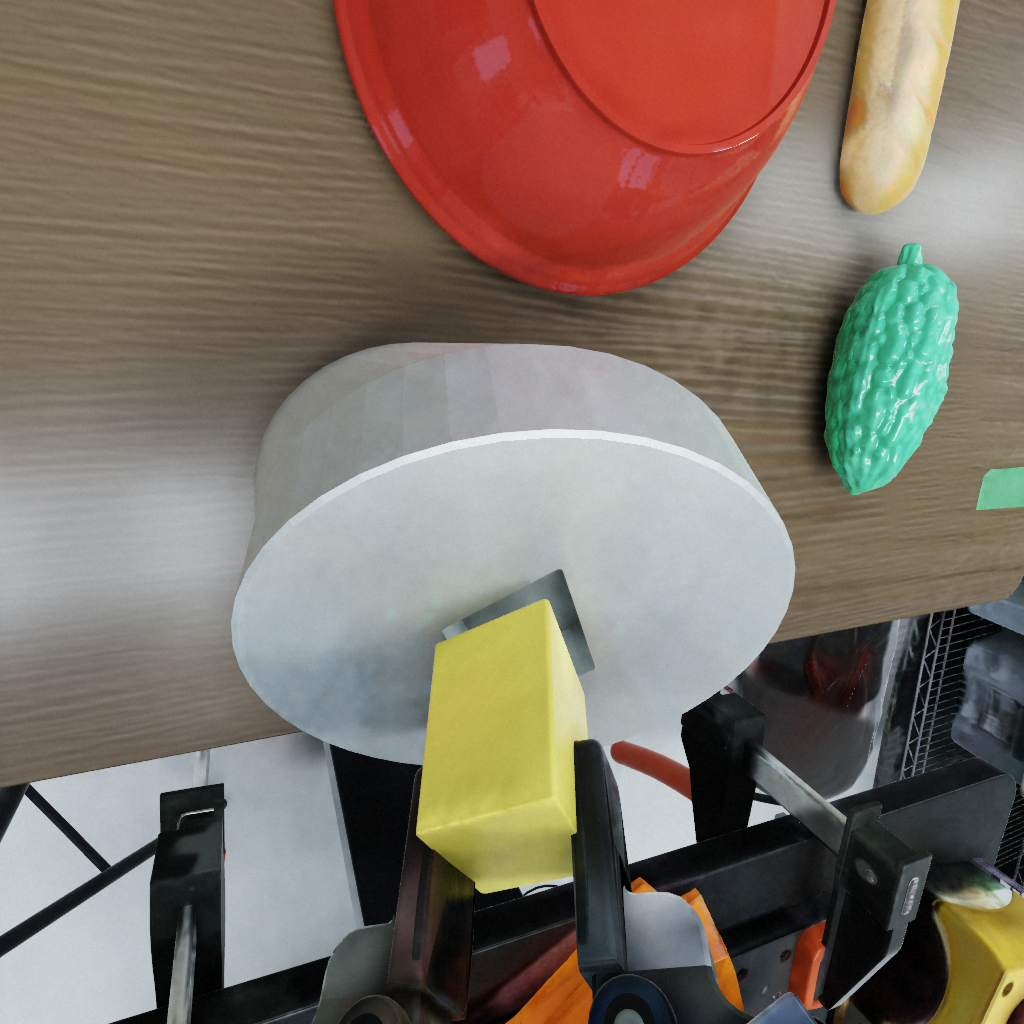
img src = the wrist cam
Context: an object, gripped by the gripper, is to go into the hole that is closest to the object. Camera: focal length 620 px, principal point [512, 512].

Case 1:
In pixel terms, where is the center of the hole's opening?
[523, 650]
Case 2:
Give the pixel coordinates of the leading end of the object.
[513, 669]
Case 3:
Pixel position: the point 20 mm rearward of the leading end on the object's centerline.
[514, 757]
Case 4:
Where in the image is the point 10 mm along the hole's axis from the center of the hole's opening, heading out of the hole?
[529, 689]
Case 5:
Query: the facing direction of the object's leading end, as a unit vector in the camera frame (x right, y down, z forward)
[-0.01, -0.71, 0.71]
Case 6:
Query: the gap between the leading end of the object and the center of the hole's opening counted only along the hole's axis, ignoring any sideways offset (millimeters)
4.6
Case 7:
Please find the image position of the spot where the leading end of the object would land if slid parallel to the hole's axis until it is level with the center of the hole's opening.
[511, 652]
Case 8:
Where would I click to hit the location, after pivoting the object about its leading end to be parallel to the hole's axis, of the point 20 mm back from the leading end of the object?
[525, 756]
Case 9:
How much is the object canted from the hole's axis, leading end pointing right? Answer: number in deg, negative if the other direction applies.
6
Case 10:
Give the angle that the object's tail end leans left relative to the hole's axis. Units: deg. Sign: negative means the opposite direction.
6
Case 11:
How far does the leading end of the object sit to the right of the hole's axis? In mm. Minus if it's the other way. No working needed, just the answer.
-2.8
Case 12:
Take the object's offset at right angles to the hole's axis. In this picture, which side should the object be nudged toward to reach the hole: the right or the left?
It should be nudged toward the right.
